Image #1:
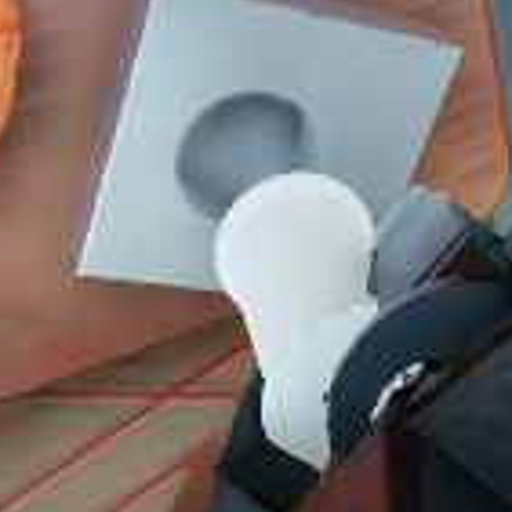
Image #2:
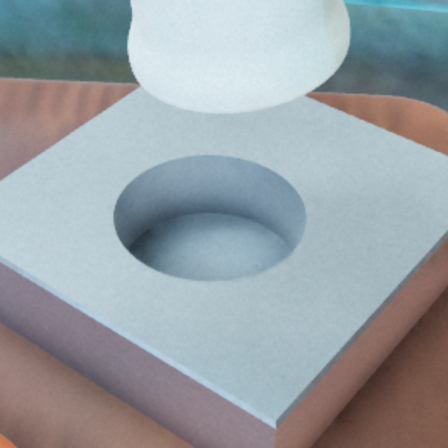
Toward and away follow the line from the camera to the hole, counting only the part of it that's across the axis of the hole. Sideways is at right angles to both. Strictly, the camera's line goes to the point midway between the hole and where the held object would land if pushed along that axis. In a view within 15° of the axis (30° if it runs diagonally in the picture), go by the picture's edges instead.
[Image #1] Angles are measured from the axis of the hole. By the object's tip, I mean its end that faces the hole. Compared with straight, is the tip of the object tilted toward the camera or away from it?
The tip is tilted 7° away from the camera.

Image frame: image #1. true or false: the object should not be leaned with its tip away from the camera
true

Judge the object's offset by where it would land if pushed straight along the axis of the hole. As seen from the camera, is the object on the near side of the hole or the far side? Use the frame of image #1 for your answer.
far

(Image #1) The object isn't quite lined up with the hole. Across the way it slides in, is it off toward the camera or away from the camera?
away
